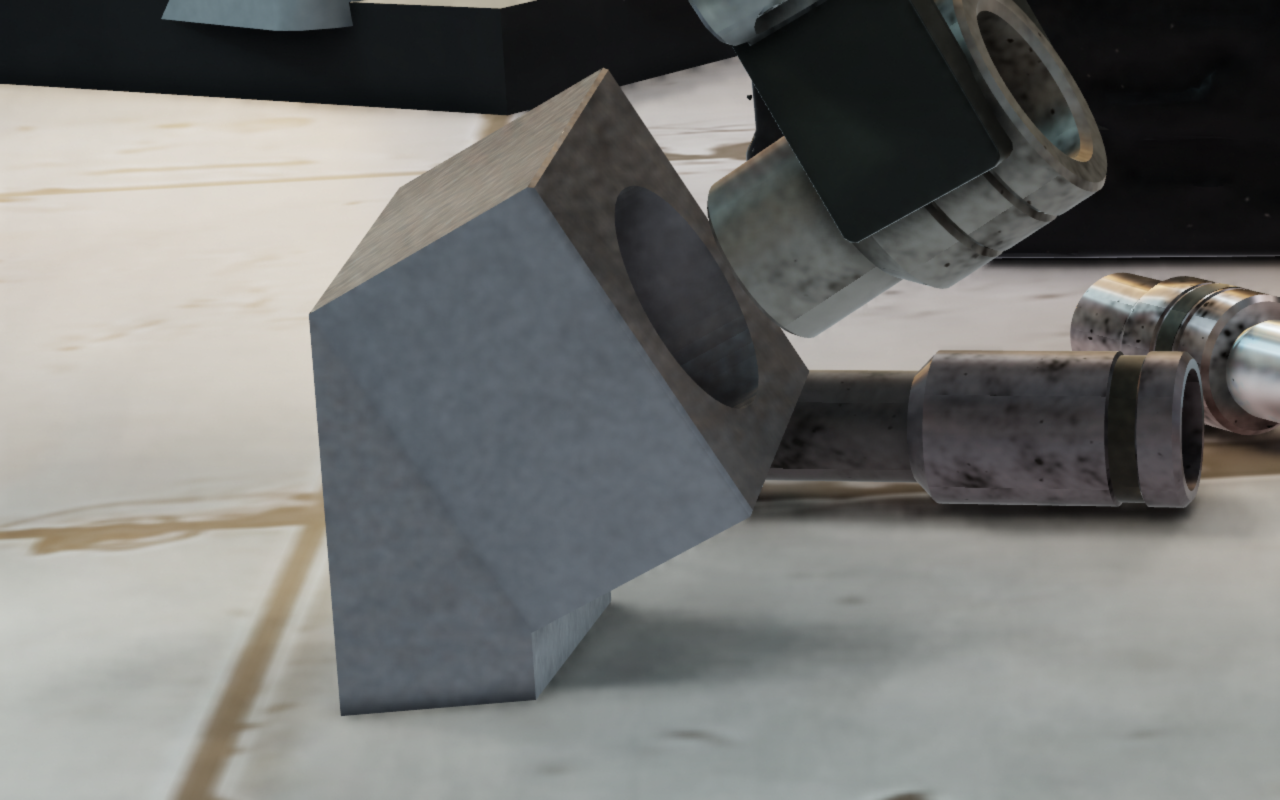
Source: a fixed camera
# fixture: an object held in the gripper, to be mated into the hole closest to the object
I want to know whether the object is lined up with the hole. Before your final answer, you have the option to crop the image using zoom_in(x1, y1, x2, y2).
zoom_in(480, 0, 1120, 640)
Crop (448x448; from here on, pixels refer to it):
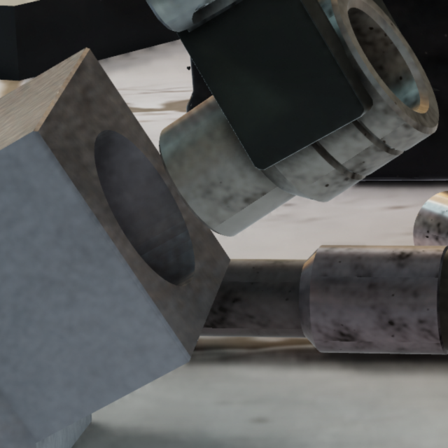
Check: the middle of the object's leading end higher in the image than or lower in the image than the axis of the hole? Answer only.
Lower
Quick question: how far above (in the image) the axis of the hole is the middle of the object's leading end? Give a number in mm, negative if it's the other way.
-0.8
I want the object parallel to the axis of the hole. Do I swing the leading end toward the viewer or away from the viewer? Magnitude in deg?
Toward, 1°
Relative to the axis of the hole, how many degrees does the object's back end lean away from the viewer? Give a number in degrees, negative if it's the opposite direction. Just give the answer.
-1
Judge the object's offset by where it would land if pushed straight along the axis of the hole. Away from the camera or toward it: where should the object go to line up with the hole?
Away from it
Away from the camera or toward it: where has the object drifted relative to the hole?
Toward it
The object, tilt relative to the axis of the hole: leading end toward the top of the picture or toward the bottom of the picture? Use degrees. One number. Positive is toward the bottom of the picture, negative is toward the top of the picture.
4
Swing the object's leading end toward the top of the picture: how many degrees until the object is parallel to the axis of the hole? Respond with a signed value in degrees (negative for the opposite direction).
4
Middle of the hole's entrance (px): (145,207)
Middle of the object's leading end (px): (197,183)
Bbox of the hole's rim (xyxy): [94, 130, 194, 285]
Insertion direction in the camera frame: [-0.81, 0.45, 0.37]
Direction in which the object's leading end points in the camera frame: [-0.77, 0.51, 0.39]
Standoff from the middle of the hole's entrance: 11.9 mm
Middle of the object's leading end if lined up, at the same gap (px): (199,177)
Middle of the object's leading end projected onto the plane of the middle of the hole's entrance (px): (142,213)
